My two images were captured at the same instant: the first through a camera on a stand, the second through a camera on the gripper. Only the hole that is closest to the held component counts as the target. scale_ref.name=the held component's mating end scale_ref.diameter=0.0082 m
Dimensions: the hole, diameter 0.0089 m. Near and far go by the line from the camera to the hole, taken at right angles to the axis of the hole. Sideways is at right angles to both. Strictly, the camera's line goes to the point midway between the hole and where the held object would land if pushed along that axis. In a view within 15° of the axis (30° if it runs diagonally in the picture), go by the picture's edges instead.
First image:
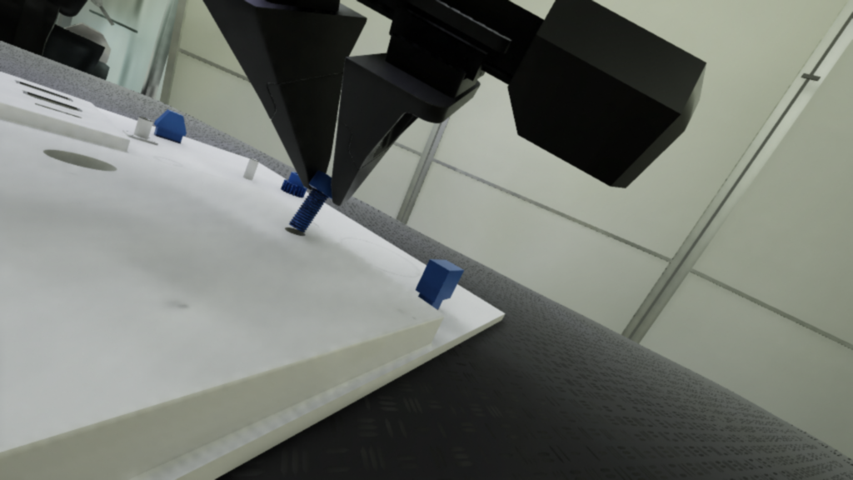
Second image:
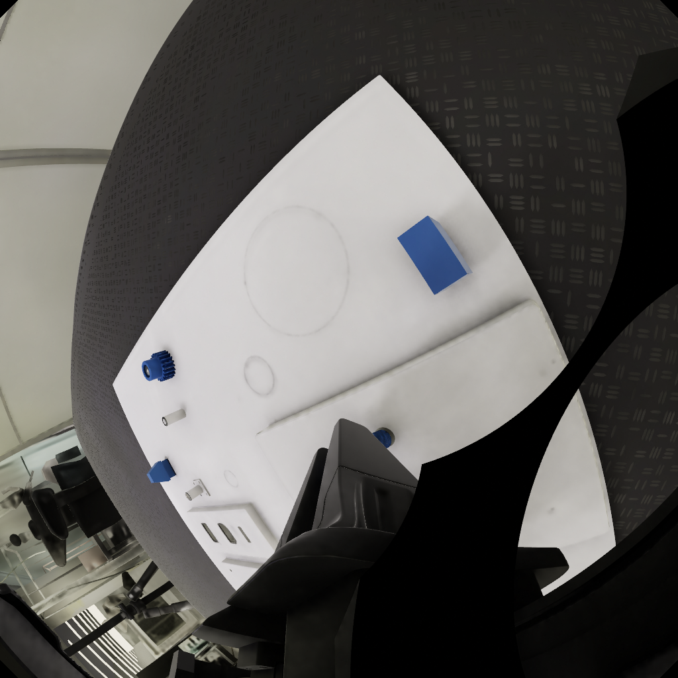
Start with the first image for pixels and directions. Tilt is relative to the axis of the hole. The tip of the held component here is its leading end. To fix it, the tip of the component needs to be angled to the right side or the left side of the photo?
It needs to be angled to the right side.

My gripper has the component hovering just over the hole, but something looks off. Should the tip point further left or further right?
Further right.

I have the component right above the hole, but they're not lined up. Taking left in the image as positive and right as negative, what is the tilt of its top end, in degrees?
-12°

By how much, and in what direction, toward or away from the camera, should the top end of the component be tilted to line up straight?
10° toward the camera

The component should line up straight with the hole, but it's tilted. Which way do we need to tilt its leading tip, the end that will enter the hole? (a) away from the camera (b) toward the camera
a

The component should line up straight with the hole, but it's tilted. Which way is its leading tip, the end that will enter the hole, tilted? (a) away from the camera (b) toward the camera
b
